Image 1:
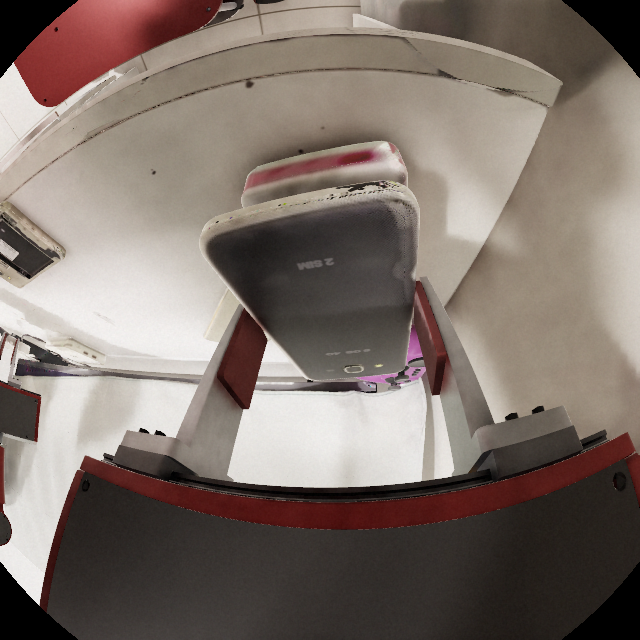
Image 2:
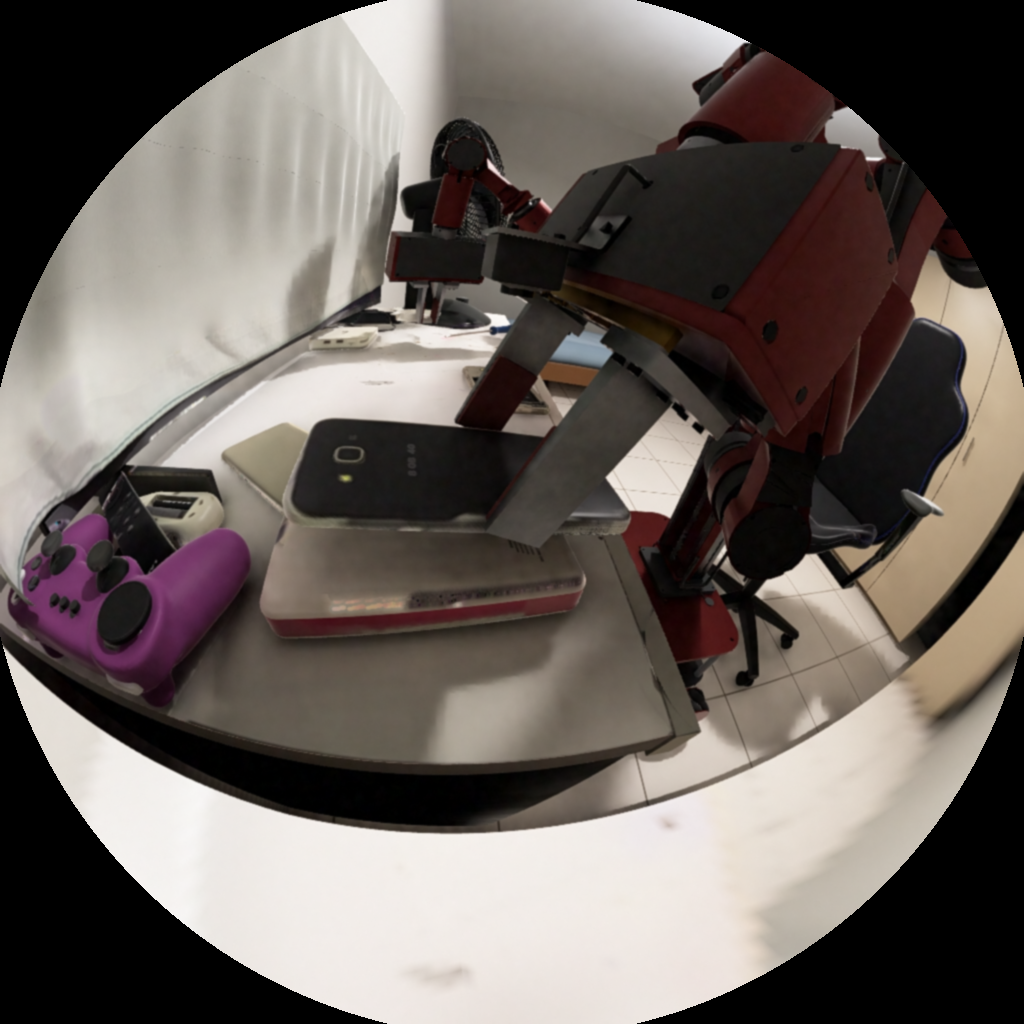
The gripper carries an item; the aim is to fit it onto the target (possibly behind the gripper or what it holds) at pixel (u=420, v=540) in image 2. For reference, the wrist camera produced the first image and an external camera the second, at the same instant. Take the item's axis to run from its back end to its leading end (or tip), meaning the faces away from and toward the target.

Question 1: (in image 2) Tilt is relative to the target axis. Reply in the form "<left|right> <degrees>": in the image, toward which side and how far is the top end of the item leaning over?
right 6

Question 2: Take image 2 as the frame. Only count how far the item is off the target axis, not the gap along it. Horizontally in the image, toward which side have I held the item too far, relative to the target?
The right.

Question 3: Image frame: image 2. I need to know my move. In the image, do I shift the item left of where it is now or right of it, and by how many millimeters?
Left of it, 19 mm

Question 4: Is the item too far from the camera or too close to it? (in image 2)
Too far from the camera, by 7 mm.

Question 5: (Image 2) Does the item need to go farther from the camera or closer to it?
Closer to the camera, by 7 mm.

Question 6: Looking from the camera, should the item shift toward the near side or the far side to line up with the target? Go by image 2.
Near side
